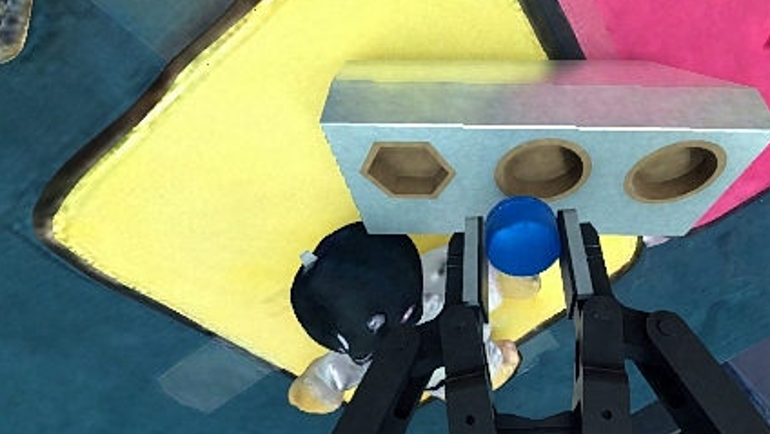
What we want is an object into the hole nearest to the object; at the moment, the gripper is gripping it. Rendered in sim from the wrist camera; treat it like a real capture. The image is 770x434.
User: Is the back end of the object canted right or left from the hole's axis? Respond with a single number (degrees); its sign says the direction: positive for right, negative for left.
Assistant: 1
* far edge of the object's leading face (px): [524, 251]
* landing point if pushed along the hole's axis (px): [517, 187]
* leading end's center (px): [520, 225]

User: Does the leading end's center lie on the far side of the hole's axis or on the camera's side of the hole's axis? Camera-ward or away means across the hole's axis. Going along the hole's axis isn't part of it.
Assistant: far side

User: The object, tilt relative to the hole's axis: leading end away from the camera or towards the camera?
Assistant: away
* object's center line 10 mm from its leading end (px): [521, 240]
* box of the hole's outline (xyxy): [502, 144, 583, 198]
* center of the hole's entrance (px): [542, 174]

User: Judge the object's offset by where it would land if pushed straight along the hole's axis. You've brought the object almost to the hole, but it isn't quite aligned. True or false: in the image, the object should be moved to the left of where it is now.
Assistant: False

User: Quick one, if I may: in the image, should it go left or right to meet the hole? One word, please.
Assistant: right
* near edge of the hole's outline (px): [541, 145]
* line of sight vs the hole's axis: 50°
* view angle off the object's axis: 38°
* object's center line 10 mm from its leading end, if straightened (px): [522, 245]
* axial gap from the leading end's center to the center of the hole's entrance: 19.8 mm
